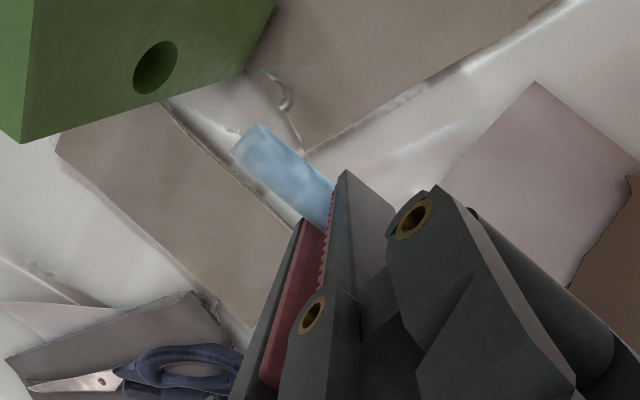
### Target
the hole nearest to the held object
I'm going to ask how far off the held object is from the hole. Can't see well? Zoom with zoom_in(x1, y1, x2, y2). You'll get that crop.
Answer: zoom_in(10, 0, 400, 390)
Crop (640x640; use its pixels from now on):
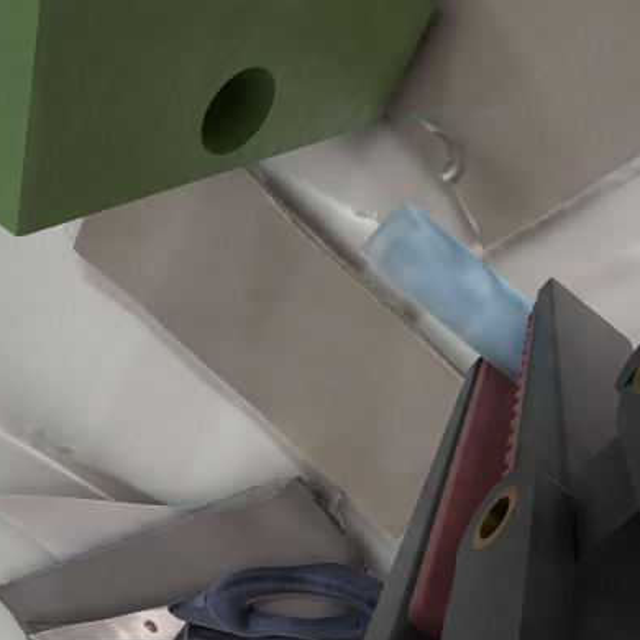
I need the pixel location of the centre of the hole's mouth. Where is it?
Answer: (239, 112)
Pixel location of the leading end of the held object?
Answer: (380, 225)
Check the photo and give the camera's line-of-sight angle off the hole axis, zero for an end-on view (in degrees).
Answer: 62°
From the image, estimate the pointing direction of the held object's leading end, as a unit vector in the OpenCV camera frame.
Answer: [-0.76, -0.63, -0.15]
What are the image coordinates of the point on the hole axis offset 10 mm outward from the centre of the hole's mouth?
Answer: (277, 141)
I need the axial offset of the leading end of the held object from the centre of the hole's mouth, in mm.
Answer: 39.8 mm
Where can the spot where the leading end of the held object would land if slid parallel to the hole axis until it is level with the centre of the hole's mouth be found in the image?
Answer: (225, 104)
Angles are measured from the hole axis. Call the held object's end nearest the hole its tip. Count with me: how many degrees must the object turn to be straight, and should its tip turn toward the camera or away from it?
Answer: 7 degrees, away from the camera.
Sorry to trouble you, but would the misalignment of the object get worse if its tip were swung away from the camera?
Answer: No
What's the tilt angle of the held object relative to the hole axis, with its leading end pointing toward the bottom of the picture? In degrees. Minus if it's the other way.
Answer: -1
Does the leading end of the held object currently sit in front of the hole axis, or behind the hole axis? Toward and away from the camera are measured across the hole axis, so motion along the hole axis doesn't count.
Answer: In front
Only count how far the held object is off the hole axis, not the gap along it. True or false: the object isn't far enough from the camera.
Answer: True
